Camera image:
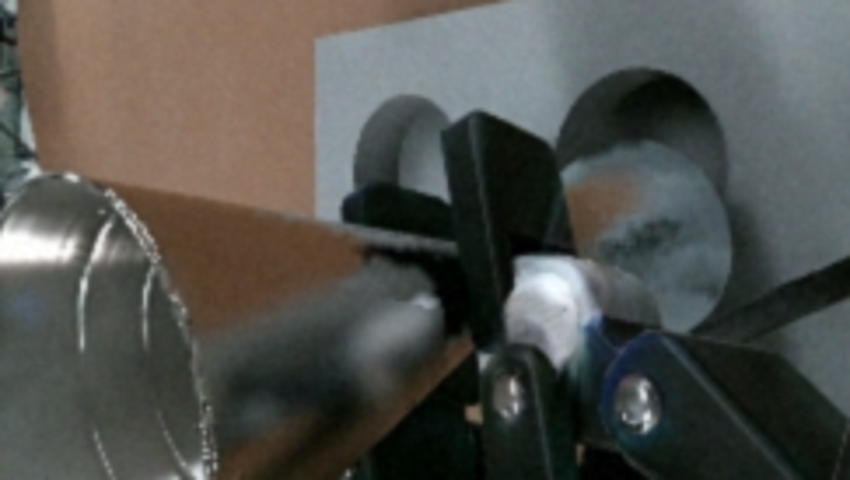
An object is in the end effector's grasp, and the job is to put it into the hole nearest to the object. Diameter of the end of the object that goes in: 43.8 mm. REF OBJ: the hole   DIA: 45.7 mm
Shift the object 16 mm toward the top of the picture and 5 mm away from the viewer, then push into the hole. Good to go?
No. Tilt the object's rear end 4.5° toward the top of the picture, pivoting on its leading end. Then make that move, and push it straight in.
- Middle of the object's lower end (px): [634, 239]
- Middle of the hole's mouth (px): [634, 166]
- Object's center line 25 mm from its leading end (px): [572, 258]
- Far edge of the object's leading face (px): [550, 242]
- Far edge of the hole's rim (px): [553, 173]
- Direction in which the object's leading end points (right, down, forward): [0.60, -0.05, 0.80]
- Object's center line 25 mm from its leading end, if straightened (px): [568, 248]
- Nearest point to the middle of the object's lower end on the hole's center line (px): [609, 165]
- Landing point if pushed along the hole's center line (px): [658, 236]
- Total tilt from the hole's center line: 4.7°
